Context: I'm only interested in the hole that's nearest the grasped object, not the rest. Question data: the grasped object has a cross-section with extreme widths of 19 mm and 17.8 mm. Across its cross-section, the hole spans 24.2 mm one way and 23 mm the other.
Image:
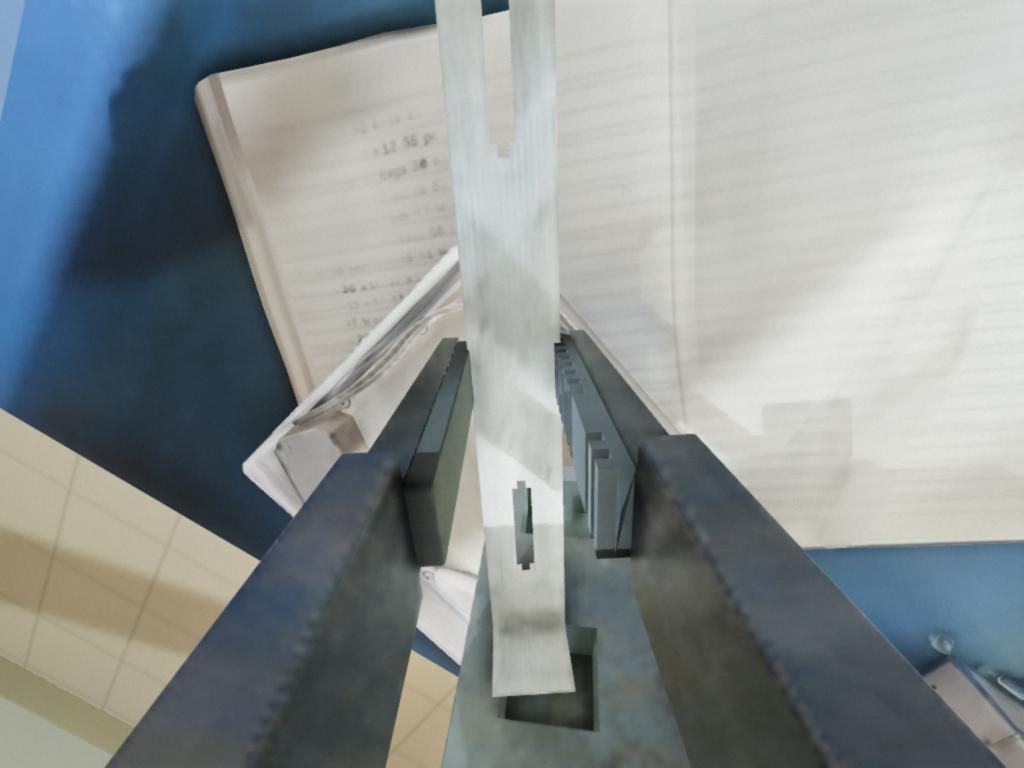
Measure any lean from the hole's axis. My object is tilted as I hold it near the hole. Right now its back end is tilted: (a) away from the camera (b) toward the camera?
a
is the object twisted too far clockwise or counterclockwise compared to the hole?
counterclockwise
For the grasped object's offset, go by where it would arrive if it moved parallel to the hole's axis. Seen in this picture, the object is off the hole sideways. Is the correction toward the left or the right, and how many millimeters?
Toward the right, 4.7 mm
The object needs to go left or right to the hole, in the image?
Right
